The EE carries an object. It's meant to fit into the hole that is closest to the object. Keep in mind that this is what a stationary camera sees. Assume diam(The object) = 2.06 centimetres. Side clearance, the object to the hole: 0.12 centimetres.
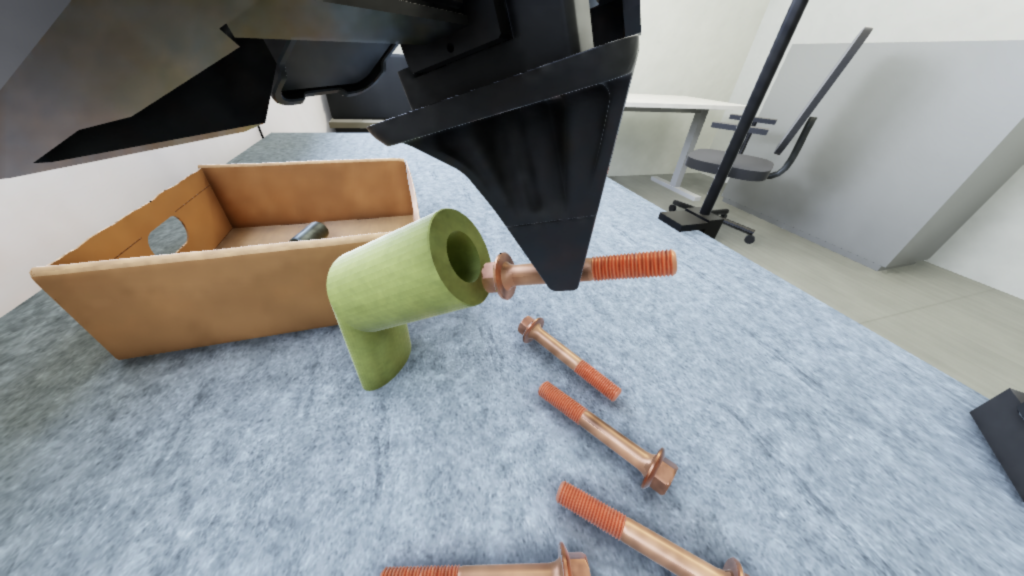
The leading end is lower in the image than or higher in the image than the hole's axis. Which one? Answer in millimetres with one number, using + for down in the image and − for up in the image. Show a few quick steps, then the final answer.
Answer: Leading end at (488, 277), hole at (464, 256)
Gap along the axis ≈ 4.1 mm
Pushed straight in, it lands at (480, 279)
Its miss has a component of 27.2 px down in the image
Scale that way ≈ 2.29 px/mm
Offset = 27.2 / 2.29 = 11.9 mm
Answer: 11.9
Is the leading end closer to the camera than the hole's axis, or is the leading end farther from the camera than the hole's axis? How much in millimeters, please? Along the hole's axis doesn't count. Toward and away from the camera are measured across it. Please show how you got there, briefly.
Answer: Leading end at (488, 277), hole at (464, 256)
Gap along the axis ≈ 4.1 mm
Pushed straight in, it lands at (480, 279)
Its miss has a component of 7.8 px farther from the camera
Scale that way ≈ 1.23 px/mm
Offset = 7.8 / 1.23 = 6.3 mm
Answer: farther, 6.3 mm
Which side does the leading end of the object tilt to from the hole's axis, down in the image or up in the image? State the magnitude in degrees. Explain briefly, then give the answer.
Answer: Leading end at (488, 277)
50 mm back along its center line: (604, 268)
If it were straight, that would be at (599, 243)
The difference has a component of 24.7 px down in the image
At about 2.66 px/mm, that's 24.7 / 2.66 = 9.3 mm
Its back end leans asin(9.3 / 50) = 11° that way, so its leading end points up in the image
Answer: up, 11°
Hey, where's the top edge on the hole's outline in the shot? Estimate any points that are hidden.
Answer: (455, 230)
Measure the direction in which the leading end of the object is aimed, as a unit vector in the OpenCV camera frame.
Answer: [-0.91, 0.06, 0.42]
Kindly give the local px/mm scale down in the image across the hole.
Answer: 2.4
